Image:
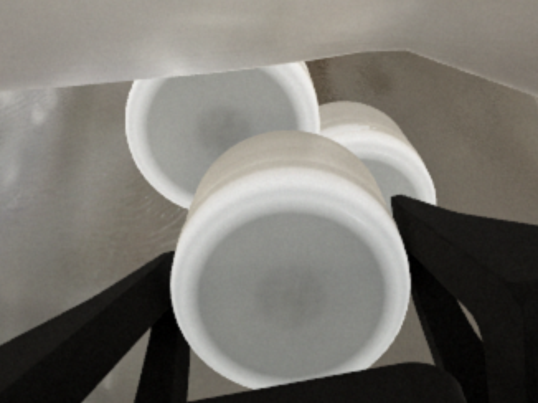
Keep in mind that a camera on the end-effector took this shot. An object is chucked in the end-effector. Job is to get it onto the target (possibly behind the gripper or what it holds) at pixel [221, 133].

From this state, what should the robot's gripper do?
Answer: Tilt the object's tail end 4° away from the camera, pivoting on its leading end. Shift the object 19.0 mm left and 24.7 mm towards the camera. Then push it straight on.
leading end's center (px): [288, 224]
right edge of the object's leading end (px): [384, 227]
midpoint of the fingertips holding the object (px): [287, 247]
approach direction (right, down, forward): [-0.04, -0.36, 0.93]
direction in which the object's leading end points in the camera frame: [-0.03, -0.29, 0.96]
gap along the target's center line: 3.0 mm
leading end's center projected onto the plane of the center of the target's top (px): [287, 219]
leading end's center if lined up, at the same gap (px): [220, 136]
